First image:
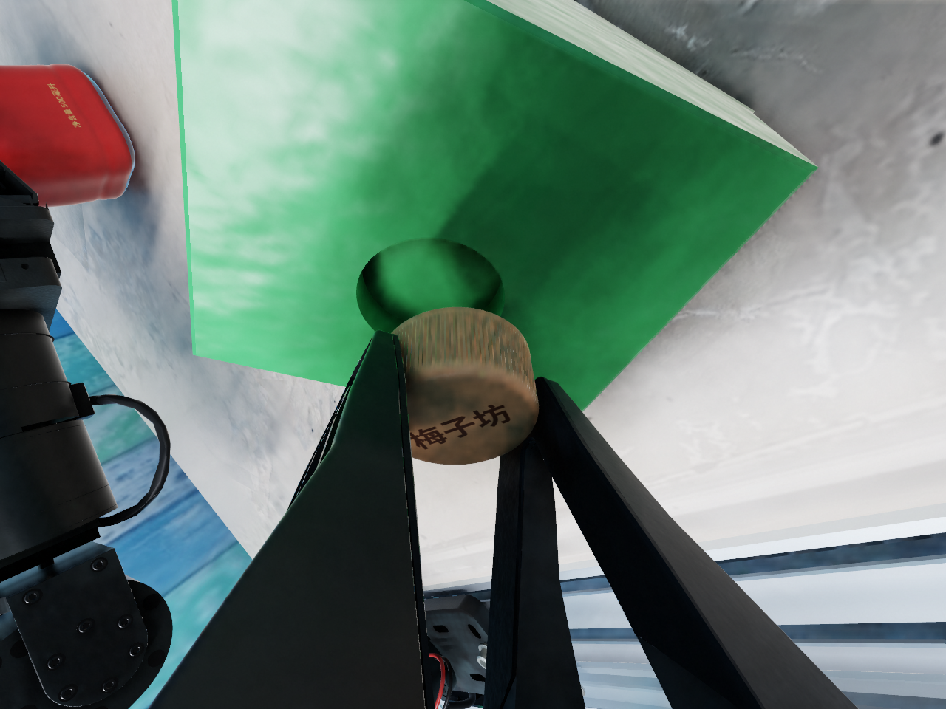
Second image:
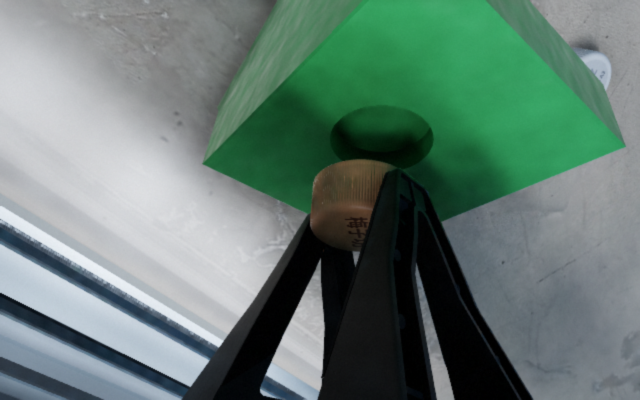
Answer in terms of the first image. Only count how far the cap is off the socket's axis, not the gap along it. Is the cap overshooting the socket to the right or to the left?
right
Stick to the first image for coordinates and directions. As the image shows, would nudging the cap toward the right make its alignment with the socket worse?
Yes
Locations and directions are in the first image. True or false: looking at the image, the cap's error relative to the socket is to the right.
True
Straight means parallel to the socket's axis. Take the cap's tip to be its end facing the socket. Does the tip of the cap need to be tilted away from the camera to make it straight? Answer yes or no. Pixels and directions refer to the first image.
no
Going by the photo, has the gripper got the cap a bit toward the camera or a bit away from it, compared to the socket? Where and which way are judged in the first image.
A bit away from the camera, 3.2 mm.
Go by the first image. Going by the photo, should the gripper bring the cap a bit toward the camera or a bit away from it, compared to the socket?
A bit toward the camera, 3.2 mm.
